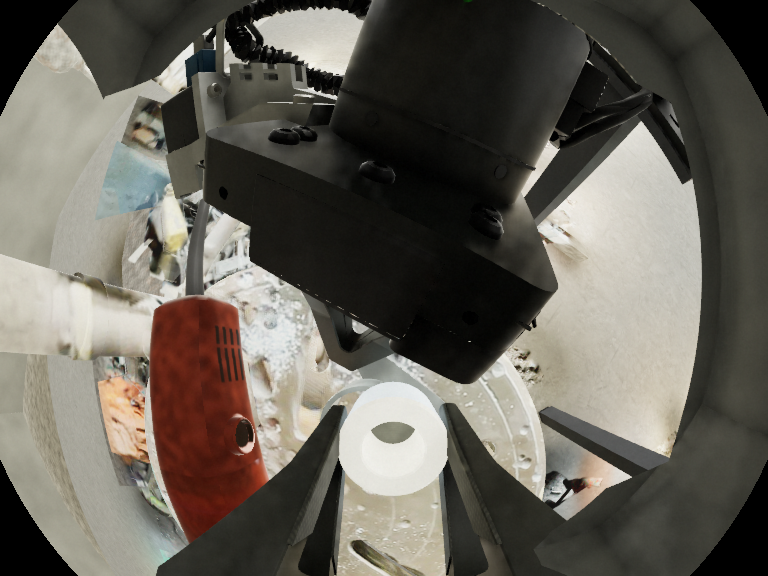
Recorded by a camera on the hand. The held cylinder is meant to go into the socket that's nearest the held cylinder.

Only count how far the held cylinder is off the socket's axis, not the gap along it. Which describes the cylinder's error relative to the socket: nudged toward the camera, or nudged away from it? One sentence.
It's nudged toward the camera.

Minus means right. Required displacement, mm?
9.9 mm

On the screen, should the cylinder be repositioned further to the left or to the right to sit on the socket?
It should be repositioned further to the left.

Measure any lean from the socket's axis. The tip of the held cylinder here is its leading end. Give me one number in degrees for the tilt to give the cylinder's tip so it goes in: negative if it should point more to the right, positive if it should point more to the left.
-3.3°
